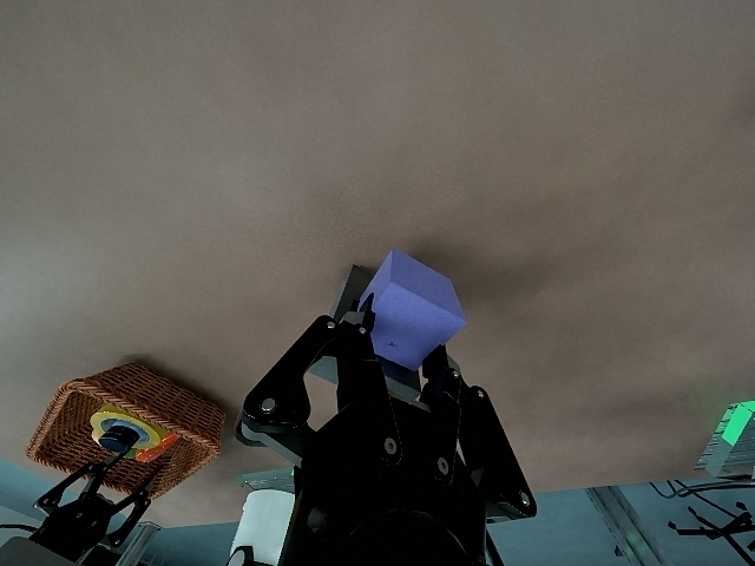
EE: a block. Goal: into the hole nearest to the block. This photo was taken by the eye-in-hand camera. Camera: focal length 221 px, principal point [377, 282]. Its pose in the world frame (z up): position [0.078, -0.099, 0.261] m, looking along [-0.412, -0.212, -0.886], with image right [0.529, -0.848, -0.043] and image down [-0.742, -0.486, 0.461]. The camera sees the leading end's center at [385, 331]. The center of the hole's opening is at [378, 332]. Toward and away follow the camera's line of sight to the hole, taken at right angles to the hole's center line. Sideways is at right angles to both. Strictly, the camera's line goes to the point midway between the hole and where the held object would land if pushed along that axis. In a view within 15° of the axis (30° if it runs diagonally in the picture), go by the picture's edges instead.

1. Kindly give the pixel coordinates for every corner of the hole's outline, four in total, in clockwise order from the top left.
[353, 298], [404, 326], [409, 373], [342, 340]
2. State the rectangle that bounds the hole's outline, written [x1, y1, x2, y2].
[342, 298, 409, 373]
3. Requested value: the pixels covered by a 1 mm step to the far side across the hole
0.6
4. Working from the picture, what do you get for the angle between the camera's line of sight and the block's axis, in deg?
52.2°
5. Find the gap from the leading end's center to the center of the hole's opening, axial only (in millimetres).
4.1 mm
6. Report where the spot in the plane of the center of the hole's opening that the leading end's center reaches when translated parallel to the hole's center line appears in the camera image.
[382, 334]
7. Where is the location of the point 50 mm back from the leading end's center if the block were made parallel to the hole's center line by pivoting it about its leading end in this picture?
[418, 290]
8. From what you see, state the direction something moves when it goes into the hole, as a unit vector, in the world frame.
[-1.00, 0.00, 0.00]
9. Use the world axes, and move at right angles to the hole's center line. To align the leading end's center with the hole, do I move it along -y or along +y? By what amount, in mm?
+y, 4.4 mm
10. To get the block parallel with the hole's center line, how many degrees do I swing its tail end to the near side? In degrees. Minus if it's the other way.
-4.9
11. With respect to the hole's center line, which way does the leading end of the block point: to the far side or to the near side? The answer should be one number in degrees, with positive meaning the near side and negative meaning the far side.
-4.9
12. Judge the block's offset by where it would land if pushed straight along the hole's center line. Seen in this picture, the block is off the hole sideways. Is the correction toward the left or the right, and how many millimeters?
Toward the left, 4.2 mm
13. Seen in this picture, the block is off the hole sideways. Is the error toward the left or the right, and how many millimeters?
Toward the right, 4.2 mm
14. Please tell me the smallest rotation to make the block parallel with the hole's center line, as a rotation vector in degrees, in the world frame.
[0, 4, -3]
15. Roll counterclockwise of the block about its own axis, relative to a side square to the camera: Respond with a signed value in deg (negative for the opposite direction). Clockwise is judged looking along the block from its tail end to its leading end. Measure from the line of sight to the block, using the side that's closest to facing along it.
23.2
